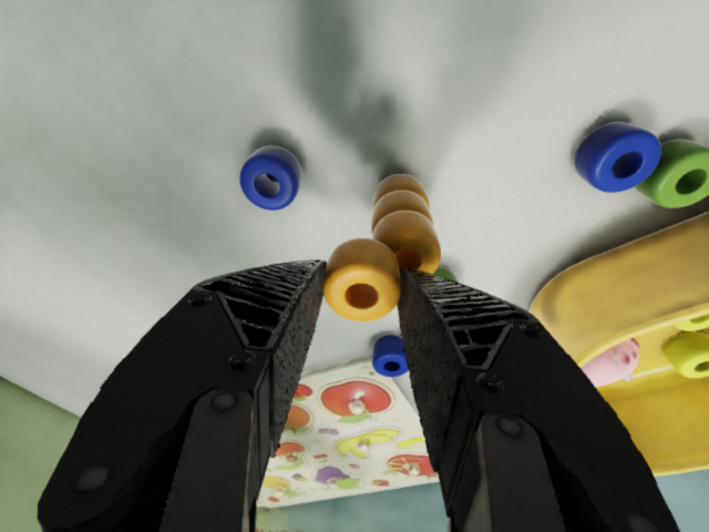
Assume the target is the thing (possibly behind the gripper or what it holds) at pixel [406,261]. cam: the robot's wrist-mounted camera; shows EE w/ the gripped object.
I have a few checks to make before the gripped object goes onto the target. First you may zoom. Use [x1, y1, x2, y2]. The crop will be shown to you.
[240, 130, 490, 380]
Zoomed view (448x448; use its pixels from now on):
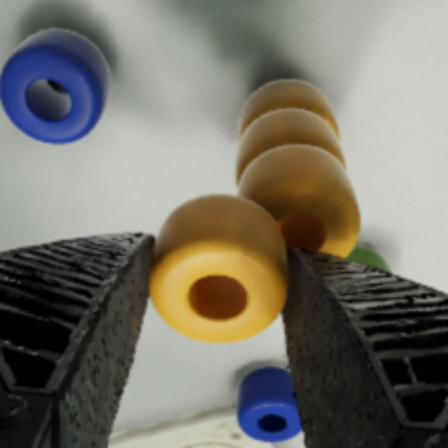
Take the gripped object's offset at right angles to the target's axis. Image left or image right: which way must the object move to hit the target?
Image right
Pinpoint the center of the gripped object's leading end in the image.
(220, 241)
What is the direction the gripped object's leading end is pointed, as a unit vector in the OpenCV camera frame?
[0.05, -0.59, 0.81]
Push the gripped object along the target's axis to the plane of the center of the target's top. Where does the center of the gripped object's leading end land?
(220, 238)
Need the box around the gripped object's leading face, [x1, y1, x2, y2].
[160, 190, 280, 287]
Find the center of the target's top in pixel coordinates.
(298, 236)
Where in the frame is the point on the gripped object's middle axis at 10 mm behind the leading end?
(218, 269)
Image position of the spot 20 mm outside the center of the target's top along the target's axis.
(307, 296)
